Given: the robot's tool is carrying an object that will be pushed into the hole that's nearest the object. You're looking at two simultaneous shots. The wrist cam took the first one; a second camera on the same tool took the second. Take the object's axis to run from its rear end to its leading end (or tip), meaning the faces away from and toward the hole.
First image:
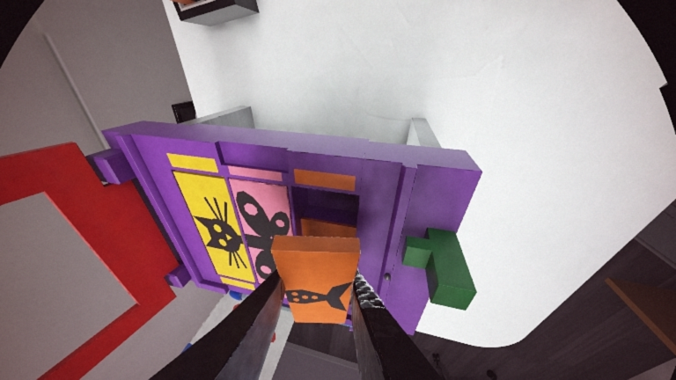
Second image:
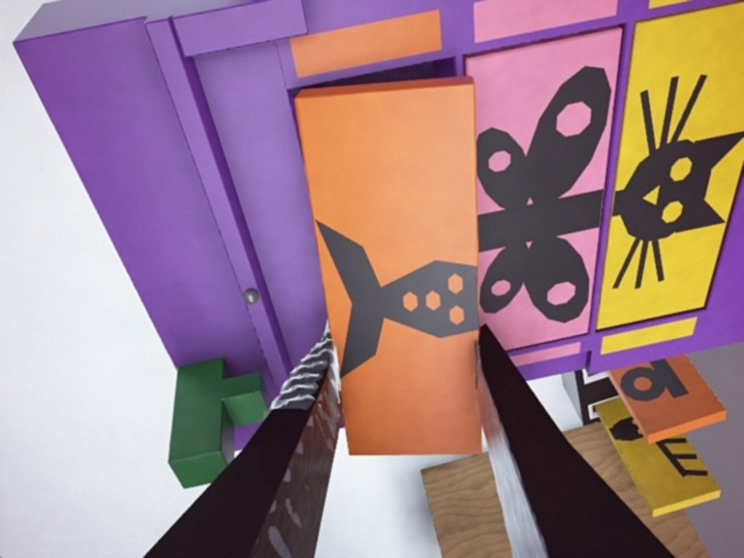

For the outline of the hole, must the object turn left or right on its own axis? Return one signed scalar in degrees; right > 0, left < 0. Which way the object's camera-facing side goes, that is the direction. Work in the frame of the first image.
-3
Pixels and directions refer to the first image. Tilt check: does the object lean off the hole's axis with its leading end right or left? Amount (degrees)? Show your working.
Leading end at (319, 284)
10 mm back along its center line: (318, 303)
If it were straight, that would be at (313, 301)
The difference has a component of 4.9 px right
At about 1.96 px/mm, that's 4.9 / 1.96 = 2.5 mm
Its rear end leans asin(2.5 / 10) = 14° that way, so its leading end points left
Answer: Left, 14°
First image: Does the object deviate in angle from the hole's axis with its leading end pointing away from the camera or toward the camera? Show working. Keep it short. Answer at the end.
If it were straight, the object would be seen about 58° from end-on
It's seen about 68° from end-on
Its rear end leans 68 - 58 = 10° away from the camera, so its leading end points toward the camera
Answer: Toward
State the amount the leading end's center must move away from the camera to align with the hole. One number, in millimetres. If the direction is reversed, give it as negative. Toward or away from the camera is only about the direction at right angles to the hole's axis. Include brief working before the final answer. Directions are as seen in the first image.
The first image: leading end at (319, 284), hole at (325, 255)
The second image: leading end at (402, 286), hole at (396, 250)
Let g be the gap along the axis, d the offset away from the first image's camera, and s the offset to the right in the first image
s ≈ 2.1 mm
In the first image it looks 15.0 mm out along the axis: 0.78 g + 0.63 d - 0.01 s = 15.0
In the second image it looks 8.1 mm out along the axis: 0.62 g - 0.73 d - 0.28 s = 8.1
Solving: g = 17.1 mm, d = 2.6 mm
Answer: -2.6
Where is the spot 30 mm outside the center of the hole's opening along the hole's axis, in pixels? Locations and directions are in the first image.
(308, 302)
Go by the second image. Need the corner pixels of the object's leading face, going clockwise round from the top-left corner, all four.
(300, 89), (473, 75), (480, 435), (351, 437)
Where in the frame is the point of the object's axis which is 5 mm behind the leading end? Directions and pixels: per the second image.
(401, 297)
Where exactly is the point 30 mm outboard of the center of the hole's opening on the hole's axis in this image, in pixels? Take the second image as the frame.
(422, 332)
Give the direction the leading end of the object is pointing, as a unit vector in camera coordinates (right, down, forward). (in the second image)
[0.08, -0.49, 0.87]
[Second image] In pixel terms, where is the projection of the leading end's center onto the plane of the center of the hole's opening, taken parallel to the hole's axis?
(389, 242)
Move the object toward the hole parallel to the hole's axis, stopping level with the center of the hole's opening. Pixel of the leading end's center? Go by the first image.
(327, 259)
